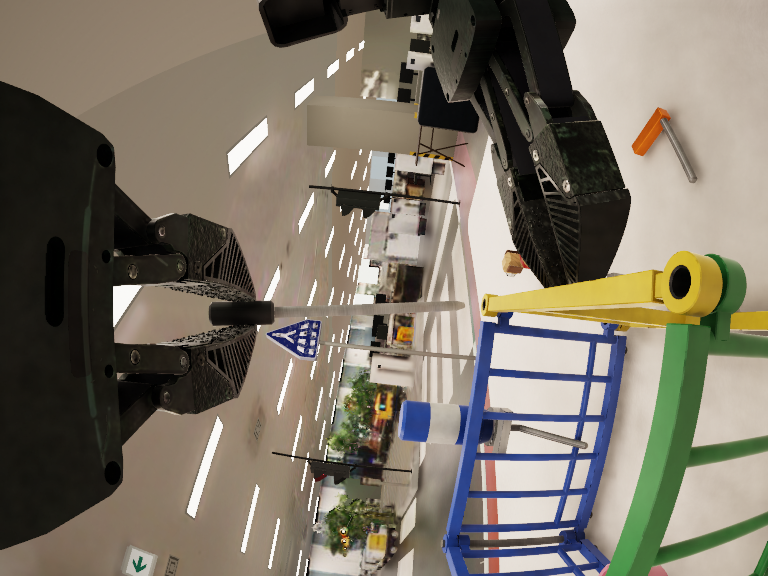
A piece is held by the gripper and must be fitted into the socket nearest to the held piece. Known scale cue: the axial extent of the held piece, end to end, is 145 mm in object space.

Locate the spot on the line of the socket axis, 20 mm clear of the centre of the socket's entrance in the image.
x=452, y=300
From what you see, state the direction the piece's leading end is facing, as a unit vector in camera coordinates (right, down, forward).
[0.97, -0.02, 0.26]
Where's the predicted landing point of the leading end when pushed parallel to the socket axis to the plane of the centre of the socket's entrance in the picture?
x=485, y=307
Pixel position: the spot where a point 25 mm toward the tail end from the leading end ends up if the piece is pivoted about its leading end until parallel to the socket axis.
x=422, y=300
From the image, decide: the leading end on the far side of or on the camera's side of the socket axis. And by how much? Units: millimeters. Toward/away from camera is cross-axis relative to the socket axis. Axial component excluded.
Can't tell exactly from this view: somewhere between 10 mm to the camera's side and 1 mm to the far side. A closer look or another angle would help.
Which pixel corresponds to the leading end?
x=463, y=305
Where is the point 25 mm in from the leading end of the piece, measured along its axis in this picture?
x=425, y=307
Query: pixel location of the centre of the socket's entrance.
x=484, y=304
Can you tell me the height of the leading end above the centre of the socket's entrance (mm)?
13
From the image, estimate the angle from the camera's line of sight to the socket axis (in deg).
75
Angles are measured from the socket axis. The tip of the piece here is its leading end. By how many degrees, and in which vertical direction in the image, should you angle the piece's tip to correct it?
8° down
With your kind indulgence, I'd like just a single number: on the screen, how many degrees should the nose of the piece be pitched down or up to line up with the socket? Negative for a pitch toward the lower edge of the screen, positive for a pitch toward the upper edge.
-8°
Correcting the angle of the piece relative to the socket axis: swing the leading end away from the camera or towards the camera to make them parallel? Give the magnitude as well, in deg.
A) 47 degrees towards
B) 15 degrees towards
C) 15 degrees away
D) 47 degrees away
B
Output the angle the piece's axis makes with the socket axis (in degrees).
17
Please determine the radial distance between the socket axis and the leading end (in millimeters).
4
